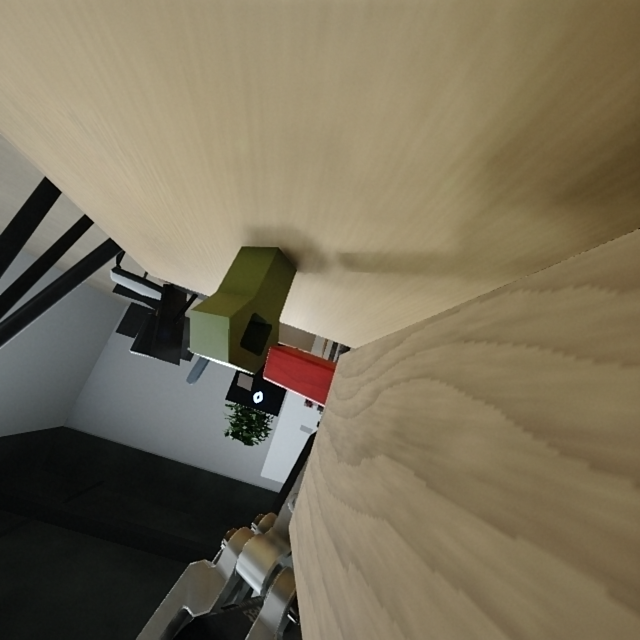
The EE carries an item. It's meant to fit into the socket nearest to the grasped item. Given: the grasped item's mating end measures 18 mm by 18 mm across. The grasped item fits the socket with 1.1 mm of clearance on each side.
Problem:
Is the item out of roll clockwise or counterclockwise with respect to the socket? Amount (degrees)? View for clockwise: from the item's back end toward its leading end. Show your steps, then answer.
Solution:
Across its leading end, its midline runs from [271, 376] to [279, 345]
Matched to the socket, that would run from [268, 375] to [282, 346]
So it's rolled about 19° counterclockwise
Answer: 19° counterclockwise

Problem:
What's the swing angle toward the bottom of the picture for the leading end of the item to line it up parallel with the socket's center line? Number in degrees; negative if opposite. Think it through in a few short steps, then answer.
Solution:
Leading end at [275, 360]
30 mm back along its center line: [320, 379]
If it were straight, that would be at [322, 373]
The difference has a component of 5.8 px toward the bottom of the picture
At about 2.03 px/mm, that's 5.8 / 2.03 = 2.9 mm
Its back end leans asin(2.9 / 30) = 6° that way, so its leading end points toward the top of the picture
Answer: +6

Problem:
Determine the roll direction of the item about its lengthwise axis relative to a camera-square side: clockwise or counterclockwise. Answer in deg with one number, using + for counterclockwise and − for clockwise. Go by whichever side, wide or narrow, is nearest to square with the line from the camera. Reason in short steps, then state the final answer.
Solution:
Across its leading end, its midline runs from [271, 376] to [279, 345]
Square to the camera, that would run from [268, 376] to [282, 345]
So it's rolled about 16° counterclockwise
Answer: +16

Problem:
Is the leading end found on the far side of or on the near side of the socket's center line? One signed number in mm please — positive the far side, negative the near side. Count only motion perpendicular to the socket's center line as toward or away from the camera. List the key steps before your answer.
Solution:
Leading end at [275, 360], socket at [257, 335]
Gap along the axis ≈ 11.9 mm
Pushed straight in, it lands at [259, 356]
Its miss has a component of 7.8 px to the far side
Scale that way ≈ 1.14 px/mm
Offset = 7.8 / 1.14 = 6.8 mm
Answer: +6.8

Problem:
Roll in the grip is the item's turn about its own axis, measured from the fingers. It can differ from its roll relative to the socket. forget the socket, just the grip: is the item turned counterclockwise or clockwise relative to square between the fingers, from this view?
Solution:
counterclockwise

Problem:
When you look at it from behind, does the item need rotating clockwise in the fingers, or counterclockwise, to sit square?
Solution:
clockwise

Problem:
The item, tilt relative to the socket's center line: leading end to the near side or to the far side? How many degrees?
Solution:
2° to the far side

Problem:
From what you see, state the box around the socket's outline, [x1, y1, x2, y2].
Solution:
[238, 311, 273, 357]

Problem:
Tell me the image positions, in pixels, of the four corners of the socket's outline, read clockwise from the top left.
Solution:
[253, 311], [273, 325], [260, 357], [238, 345]

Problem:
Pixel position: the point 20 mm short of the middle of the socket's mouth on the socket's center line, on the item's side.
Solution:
[285, 341]

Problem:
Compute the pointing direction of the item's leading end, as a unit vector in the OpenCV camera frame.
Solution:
[-0.83, -0.23, 0.51]

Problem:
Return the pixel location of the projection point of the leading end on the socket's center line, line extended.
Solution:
[273, 338]
